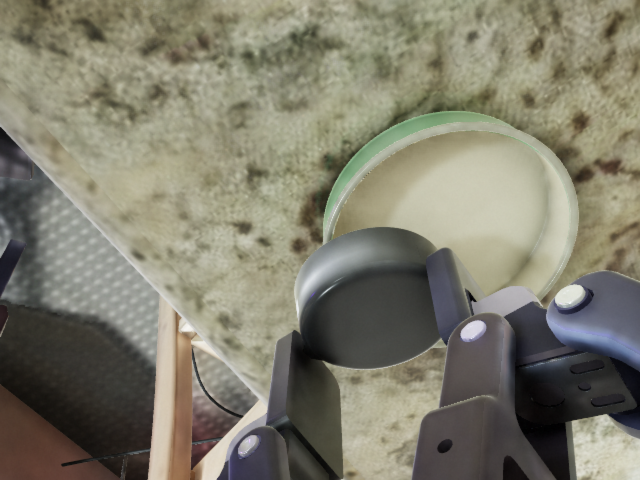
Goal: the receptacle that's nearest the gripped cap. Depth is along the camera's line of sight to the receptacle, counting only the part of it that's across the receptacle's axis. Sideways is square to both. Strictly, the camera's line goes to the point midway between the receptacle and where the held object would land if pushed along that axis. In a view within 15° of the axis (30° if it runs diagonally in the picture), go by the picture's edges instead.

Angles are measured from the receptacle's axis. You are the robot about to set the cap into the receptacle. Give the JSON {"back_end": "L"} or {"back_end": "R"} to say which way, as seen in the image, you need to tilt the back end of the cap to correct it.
{"back_end": "R"}
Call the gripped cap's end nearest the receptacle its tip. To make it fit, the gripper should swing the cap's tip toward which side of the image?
Left
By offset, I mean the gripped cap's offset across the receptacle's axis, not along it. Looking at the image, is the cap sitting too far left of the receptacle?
Yes
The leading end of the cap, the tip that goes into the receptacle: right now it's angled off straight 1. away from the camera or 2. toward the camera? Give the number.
2
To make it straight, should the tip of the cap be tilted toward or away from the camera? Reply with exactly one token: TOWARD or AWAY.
AWAY
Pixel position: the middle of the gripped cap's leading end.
(369, 282)
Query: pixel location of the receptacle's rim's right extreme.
(570, 196)
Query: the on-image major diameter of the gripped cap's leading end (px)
152 px
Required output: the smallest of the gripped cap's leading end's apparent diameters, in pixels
103 px
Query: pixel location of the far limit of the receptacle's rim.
(486, 332)
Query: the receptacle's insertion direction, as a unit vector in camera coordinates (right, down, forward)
[-0.12, -0.51, 0.85]
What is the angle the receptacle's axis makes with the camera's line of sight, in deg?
36 degrees
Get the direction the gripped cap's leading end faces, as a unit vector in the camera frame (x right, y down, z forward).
[-0.13, -0.67, 0.73]
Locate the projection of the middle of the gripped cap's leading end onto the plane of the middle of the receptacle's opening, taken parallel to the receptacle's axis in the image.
(361, 257)
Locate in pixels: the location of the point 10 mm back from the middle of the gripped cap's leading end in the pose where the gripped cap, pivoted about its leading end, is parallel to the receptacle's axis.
(377, 305)
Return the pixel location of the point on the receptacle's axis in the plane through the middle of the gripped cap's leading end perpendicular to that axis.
(466, 271)
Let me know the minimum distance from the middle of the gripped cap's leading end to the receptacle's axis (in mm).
26.3 mm
